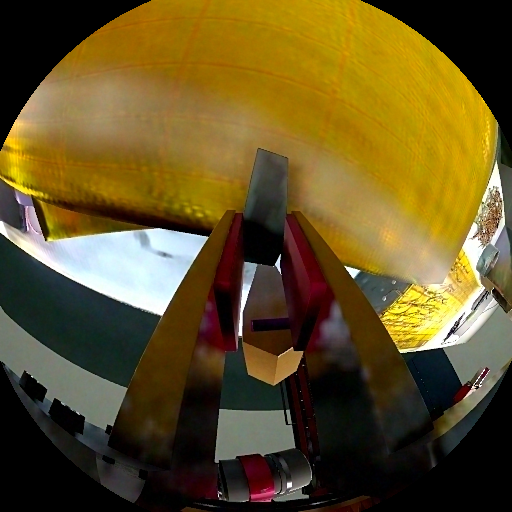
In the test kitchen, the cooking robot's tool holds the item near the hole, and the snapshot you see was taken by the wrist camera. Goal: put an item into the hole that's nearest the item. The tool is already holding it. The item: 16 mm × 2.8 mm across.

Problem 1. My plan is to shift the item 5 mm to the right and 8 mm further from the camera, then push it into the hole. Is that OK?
Not yet. That move goes the wrong way. Tilt the item's rear end 4° to the left and 5° nearer to the camera, pivoting on its leading end. Move the item 5 mm to the right and 8 mm nearer to the camera. Then push it straight in.
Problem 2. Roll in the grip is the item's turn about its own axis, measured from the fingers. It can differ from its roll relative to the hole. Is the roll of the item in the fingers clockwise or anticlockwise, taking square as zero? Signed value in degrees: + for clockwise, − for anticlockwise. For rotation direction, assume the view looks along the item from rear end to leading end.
-1
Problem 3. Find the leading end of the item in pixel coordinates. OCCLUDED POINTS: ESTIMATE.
[262, 264]
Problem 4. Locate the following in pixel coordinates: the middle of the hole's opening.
[273, 324]
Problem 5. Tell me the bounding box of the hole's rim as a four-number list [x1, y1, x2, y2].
[252, 317, 295, 331]
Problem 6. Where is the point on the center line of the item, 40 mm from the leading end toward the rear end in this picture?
[269, 159]
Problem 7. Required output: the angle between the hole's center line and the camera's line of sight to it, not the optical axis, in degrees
35°
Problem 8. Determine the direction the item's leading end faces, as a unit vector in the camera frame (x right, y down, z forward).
[-0.04, 0.87, 0.50]
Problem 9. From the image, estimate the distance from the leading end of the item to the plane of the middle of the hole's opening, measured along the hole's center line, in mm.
29 mm
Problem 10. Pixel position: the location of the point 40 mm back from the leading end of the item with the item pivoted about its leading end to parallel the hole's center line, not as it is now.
[260, 159]
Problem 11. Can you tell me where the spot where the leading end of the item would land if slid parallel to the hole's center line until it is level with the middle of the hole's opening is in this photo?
[263, 310]
